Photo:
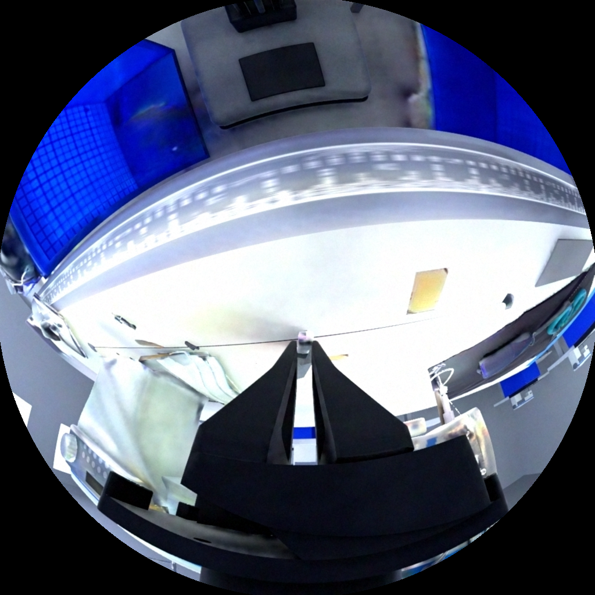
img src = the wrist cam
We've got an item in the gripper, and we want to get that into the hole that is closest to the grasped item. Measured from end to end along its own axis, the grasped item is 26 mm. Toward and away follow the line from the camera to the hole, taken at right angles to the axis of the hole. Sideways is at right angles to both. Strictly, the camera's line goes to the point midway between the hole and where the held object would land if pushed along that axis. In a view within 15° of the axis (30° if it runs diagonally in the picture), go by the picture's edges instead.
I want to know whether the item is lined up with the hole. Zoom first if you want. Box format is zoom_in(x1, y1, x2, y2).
zoom_in(240, 300, 340, 400)
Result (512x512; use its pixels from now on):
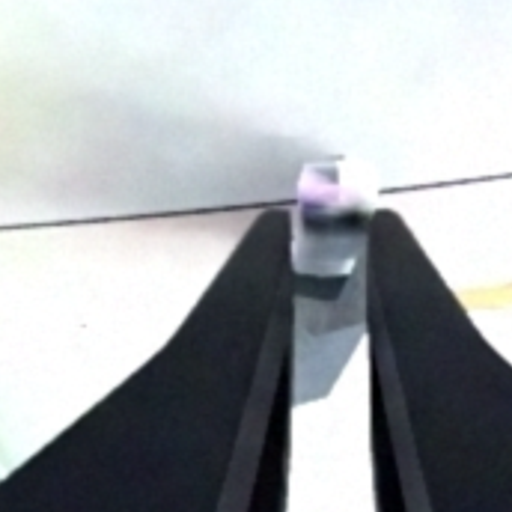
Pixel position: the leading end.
(322, 256)
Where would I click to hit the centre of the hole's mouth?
(322, 280)
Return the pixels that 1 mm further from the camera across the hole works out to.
7.3
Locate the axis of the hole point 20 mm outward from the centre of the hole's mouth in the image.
(363, 190)
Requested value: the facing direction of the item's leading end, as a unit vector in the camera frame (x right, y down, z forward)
[-0.03, 0.50, 0.86]
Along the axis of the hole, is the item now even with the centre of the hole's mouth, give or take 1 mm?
yes
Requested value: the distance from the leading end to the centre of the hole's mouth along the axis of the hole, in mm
0.8 mm
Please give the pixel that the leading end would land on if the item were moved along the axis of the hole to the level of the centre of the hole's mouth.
(320, 259)
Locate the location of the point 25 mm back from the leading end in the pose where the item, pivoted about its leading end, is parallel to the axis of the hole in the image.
(374, 135)
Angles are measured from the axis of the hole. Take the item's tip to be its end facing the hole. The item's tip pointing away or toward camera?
away
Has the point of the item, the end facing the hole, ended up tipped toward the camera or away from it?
Away from it
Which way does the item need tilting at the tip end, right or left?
Left
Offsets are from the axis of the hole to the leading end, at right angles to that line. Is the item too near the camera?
No
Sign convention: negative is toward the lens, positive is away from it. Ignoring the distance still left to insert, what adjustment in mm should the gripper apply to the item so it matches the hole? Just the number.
-2.5
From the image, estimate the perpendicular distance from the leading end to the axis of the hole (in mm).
2.8 mm
